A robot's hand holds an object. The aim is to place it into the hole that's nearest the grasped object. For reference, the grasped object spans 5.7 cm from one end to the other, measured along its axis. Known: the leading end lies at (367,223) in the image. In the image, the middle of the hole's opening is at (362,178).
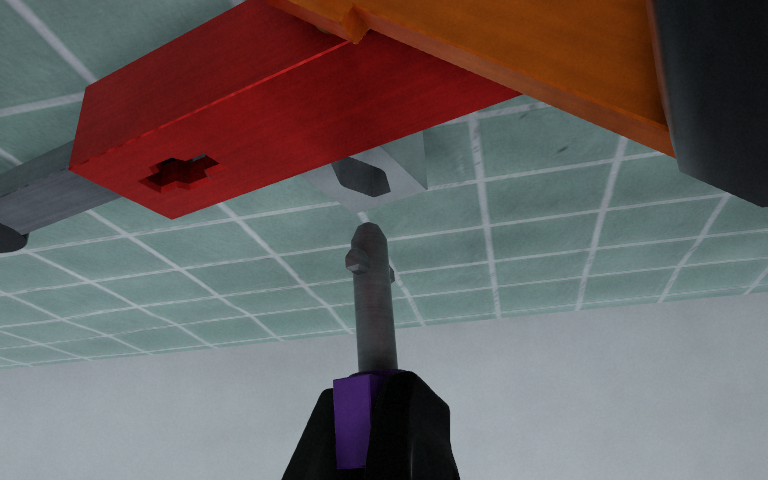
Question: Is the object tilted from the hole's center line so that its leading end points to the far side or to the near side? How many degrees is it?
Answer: Near side, 3 degrees

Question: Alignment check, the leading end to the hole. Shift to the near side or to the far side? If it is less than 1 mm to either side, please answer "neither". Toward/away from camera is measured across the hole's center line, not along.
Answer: Near side

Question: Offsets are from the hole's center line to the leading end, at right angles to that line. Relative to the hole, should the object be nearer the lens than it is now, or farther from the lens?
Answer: Nearer

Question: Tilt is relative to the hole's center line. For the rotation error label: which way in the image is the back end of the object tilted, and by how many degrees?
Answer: Right, 2°

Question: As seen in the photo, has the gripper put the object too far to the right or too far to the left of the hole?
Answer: It has put it too far to the right.

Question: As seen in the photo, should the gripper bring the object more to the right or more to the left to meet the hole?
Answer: It should bring it more to the left.

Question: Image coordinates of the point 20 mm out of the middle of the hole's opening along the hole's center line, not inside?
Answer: (364,249)

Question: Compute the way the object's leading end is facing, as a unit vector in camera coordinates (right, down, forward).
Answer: [-0.08, -0.92, 0.38]

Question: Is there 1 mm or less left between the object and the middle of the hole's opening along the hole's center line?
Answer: No

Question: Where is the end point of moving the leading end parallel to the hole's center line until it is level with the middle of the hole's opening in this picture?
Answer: (366,182)

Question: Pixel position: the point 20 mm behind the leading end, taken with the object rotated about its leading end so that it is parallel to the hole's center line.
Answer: (370,299)

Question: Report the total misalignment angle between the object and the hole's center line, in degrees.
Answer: 3 degrees
